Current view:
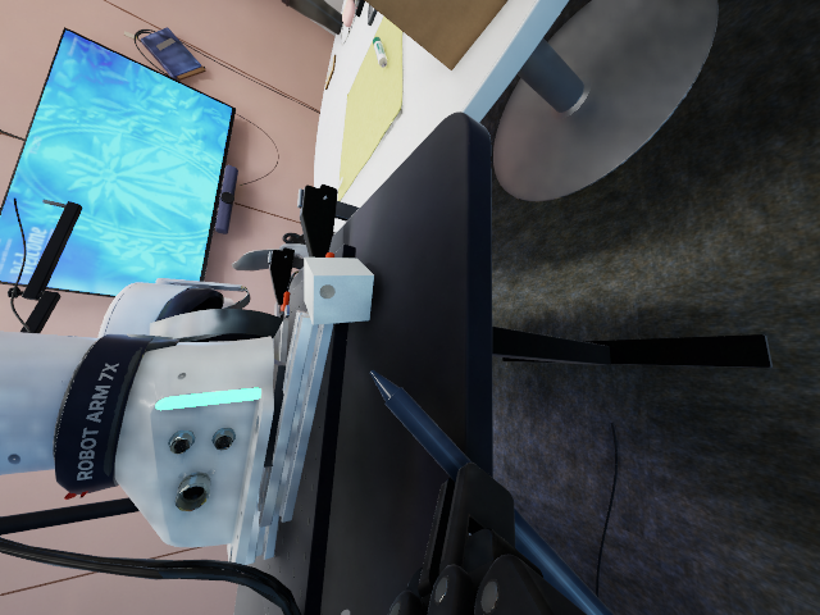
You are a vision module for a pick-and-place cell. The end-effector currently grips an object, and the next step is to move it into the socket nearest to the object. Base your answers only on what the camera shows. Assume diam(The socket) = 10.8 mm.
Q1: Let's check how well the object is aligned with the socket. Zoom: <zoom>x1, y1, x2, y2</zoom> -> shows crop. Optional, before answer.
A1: <zoom>260, 250, 470, 460</zoom>
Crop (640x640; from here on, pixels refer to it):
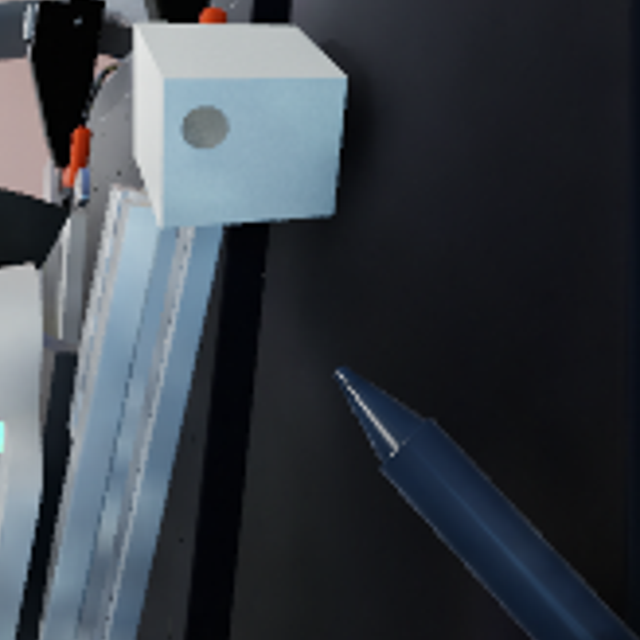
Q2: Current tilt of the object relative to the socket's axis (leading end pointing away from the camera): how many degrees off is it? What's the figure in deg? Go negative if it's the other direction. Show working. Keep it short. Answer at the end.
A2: If it were straight, the object would be seen about 42° from end-on
It's seen about 80° from end-on
Its back end leans 80 - 42 = 38° further from the camera, so its leading end points nearer to the camera
Answer: -38
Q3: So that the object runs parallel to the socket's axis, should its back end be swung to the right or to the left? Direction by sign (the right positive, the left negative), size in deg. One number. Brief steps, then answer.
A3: Leading end at (338, 369)
30 mm back along its center line: (484, 529)
If it were straight, that would be at (421, 521)
The difference has a component of 55.9 px to the right
At about 8.05 px/mm, that's 55.9 / 8.05 = 6.9 mm
Its back end leans asin(6.9 / 30) = 13° that way, so its leading end points to the left
Answer: -13
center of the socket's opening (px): (205, 127)
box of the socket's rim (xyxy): [180, 105, 229, 149]
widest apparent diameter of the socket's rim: 48 px
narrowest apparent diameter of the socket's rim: 43 px
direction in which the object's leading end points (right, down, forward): [-0.70, -0.67, 0.24]
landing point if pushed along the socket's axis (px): (207, 128)
